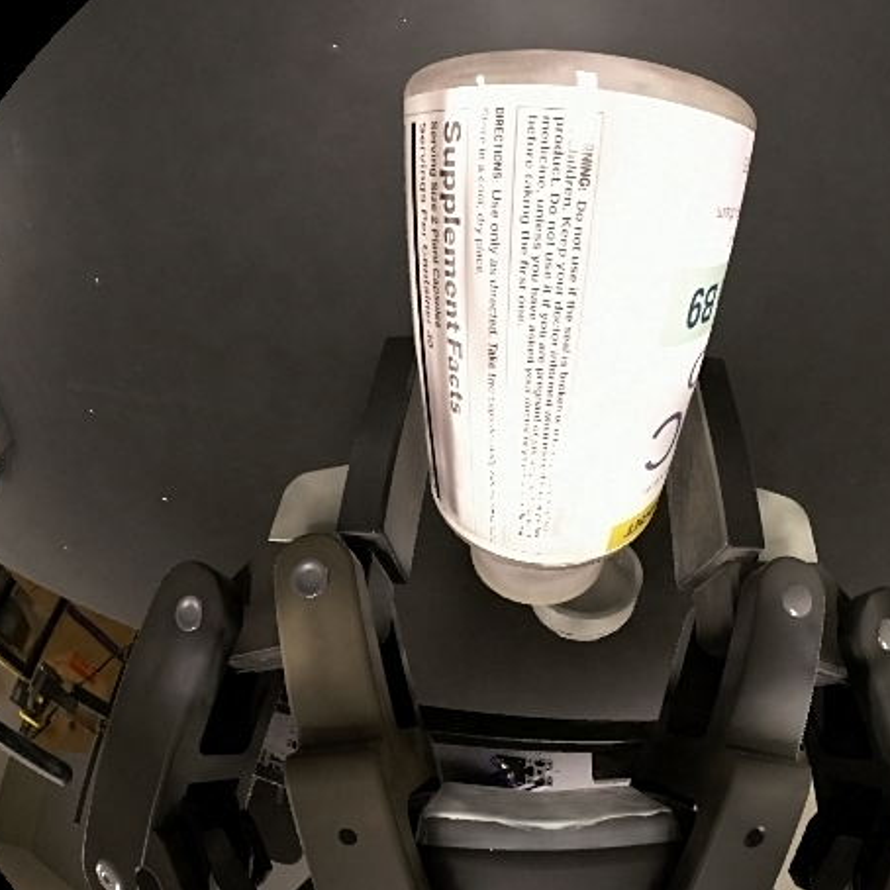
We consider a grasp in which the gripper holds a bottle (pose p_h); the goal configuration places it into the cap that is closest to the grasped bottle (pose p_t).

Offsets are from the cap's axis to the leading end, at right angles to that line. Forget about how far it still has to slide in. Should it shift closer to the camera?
No
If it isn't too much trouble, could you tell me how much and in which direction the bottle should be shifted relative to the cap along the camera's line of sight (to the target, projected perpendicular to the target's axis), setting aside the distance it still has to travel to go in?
19.6 mm away from the camera
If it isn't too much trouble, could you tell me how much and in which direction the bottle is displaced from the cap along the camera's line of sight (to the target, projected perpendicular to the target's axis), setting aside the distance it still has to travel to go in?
19.6 mm toward the camera
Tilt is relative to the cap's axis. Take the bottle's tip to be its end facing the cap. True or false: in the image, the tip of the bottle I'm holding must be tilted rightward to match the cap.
True
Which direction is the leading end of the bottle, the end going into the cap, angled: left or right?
left
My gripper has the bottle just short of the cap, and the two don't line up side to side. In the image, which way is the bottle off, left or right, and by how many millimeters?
Left, 14.8 mm
